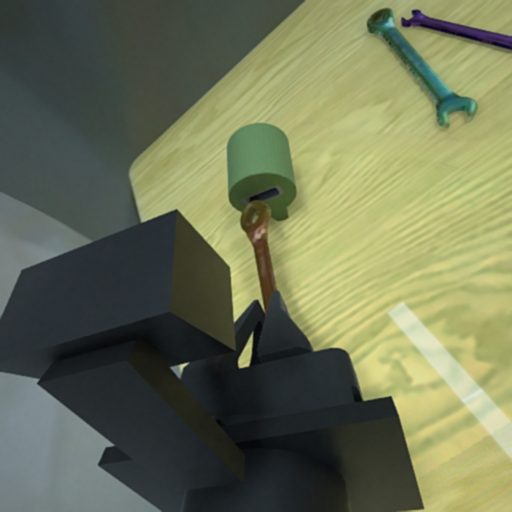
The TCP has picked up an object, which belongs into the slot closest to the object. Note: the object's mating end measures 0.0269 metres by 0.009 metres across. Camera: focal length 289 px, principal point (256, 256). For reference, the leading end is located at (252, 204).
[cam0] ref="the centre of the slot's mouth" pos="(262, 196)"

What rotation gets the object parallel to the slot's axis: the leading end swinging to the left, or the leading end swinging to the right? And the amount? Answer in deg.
right, 5 deg

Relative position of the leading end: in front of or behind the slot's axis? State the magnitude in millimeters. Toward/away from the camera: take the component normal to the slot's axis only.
behind, 0.4 mm

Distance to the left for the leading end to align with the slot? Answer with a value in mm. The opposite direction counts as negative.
-8.5

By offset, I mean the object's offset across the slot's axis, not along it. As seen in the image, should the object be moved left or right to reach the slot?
Right

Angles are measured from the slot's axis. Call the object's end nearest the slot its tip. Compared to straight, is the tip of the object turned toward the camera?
No

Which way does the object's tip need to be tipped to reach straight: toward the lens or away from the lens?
Toward the lens, by 3°.

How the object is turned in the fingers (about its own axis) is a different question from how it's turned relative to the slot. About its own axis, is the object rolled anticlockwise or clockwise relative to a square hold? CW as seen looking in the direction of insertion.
anticlockwise

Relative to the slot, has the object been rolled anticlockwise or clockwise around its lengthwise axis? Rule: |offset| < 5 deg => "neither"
anticlockwise

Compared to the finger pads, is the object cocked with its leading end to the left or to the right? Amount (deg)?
0 deg
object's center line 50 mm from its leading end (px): (262, 257)
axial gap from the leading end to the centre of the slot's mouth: 6.8 mm
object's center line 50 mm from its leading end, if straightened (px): (257, 260)
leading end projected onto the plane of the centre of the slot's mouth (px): (252, 197)
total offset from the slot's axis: 8.5 mm
